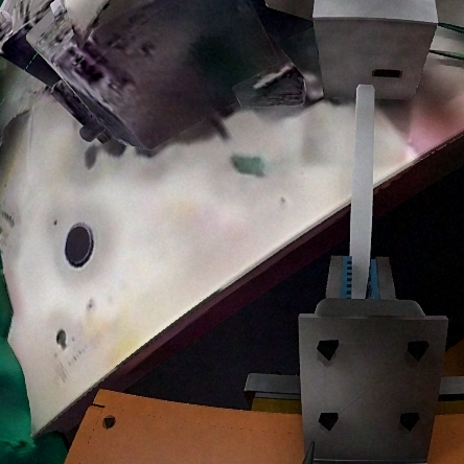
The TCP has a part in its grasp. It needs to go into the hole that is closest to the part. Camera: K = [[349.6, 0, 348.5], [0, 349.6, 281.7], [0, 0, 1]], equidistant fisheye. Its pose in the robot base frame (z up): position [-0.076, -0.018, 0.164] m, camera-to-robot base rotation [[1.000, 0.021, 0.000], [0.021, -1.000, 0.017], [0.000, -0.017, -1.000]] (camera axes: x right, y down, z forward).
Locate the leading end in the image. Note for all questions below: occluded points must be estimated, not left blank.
(365, 85)

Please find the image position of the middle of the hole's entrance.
(387, 73)

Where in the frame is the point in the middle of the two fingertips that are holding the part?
(359, 278)

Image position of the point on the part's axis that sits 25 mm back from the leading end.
(364, 137)

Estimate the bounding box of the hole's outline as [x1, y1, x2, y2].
[374, 69, 400, 77]

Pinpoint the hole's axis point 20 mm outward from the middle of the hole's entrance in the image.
(388, 108)

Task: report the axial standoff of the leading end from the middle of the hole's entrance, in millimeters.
8.7

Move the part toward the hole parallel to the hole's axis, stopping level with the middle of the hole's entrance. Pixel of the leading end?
(365, 70)

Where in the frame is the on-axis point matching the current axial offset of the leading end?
(387, 88)

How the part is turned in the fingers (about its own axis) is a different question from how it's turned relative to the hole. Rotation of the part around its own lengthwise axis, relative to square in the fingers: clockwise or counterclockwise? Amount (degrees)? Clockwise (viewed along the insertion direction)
0°

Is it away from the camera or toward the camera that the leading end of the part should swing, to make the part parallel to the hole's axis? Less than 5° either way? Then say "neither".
Away

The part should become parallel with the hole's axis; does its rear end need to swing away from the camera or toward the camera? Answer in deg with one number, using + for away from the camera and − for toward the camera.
-16

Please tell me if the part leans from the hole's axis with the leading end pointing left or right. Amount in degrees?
1° right

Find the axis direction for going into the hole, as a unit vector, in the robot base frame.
[0.00, 1.00, 0.00]

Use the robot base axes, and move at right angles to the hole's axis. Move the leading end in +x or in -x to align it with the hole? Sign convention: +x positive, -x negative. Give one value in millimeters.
10.0

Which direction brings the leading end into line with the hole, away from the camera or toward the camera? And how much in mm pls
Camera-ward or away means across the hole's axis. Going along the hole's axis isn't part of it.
2.7 mm away

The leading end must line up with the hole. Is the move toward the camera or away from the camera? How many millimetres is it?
2.7 mm away

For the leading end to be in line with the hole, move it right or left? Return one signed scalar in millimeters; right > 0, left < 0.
9.9
